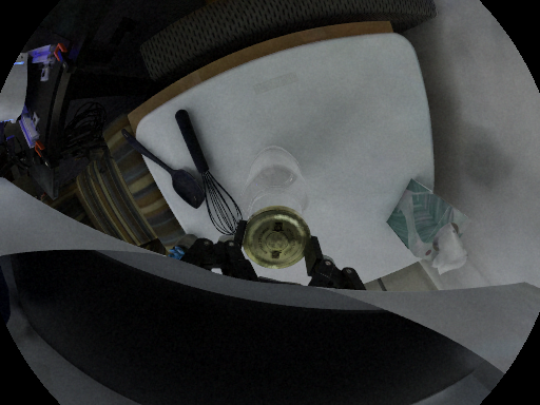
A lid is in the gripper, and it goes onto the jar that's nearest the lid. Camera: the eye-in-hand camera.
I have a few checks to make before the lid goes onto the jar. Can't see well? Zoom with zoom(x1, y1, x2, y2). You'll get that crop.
zoom(200, 180, 310, 290)
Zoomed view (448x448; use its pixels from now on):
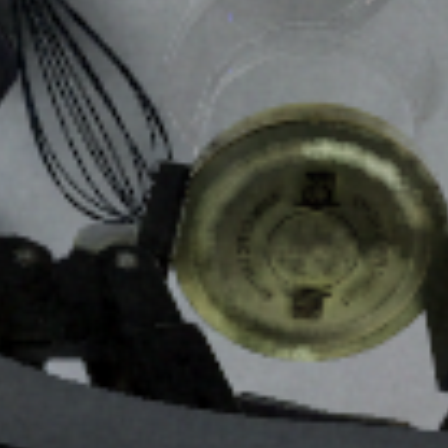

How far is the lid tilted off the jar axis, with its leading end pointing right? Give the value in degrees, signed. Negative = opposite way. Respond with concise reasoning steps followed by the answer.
Leading end at (310, 228)
10 mm back along its center line: (311, 250)
If it were straight, that would be at (310, 254)
The difference has a component of 1.1 px right
At about 4.35 px/mm, that's 1.1 / 4.35 = 0.3 mm
Its back end leans asin(0.3 / 10) = 2° that way, so its leading end points left
Answer: -2

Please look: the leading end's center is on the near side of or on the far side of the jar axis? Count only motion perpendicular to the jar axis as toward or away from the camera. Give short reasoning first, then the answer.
Leading end at (310, 228), jar at (308, 152)
Gap along the axis ≈ 21.6 mm
Pushed straight on, it lands at (309, 180)
Its miss has a component of 27.8 px to the far side
Scale that way ≈ 3.25 px/mm
Offset = 27.8 / 3.25 = 8.6 mm
Answer: Far side

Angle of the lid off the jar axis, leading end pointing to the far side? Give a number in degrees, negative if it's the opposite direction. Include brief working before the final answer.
If it were straight, the lid would be seen about 36° from end-on
It's seen about 29° from end-on
Its back end leans 36 - 29 = 7° to the near side, so its leading end points to the far side
Answer: 7

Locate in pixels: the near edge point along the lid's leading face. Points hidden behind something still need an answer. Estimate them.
(306, 100)

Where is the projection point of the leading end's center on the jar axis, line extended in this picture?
(309, 199)
